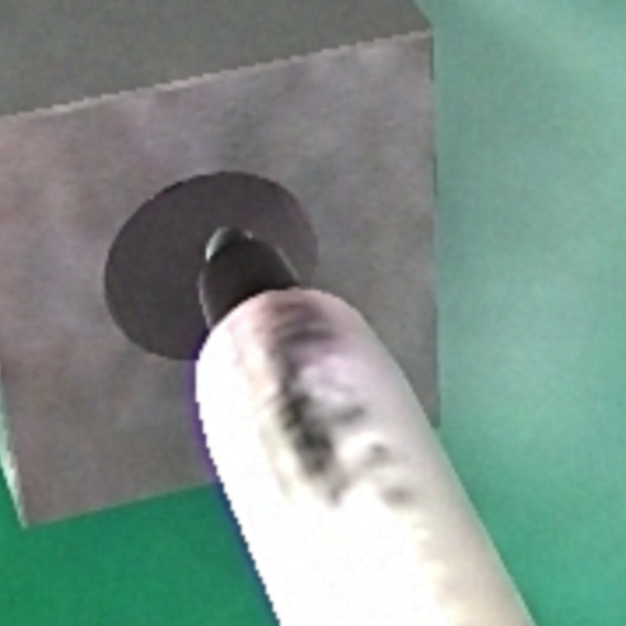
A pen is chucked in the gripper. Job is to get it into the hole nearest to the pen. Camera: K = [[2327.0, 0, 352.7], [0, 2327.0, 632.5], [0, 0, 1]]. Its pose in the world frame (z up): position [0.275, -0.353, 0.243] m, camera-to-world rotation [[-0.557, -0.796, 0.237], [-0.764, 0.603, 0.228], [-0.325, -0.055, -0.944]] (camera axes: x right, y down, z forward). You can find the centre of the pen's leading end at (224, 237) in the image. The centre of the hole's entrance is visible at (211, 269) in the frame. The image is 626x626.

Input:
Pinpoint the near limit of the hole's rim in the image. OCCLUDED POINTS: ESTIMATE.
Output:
(169, 186)
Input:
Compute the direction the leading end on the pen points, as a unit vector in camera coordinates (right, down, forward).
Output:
[-0.29, -0.66, 0.69]
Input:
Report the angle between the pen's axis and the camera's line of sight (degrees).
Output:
36 degrees
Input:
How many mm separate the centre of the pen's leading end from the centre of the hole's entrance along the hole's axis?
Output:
3 mm
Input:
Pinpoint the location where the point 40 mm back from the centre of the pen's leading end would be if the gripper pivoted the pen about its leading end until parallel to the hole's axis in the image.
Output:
(372, 527)
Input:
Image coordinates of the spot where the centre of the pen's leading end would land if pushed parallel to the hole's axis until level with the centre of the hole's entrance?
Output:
(216, 221)
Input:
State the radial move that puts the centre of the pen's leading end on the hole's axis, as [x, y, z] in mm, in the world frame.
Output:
[-1.8, 3.4, -3.0]
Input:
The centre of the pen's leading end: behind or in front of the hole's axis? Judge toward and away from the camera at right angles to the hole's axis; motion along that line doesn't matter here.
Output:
In front
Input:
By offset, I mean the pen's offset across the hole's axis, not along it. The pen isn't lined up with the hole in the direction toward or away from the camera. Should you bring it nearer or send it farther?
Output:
Farther
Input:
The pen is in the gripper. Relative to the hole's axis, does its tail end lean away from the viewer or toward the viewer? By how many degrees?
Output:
Toward, 1 degree
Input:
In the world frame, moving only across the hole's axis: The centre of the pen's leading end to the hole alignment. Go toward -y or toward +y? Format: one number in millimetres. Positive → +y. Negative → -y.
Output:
3
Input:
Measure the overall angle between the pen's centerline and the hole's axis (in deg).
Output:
1 degree
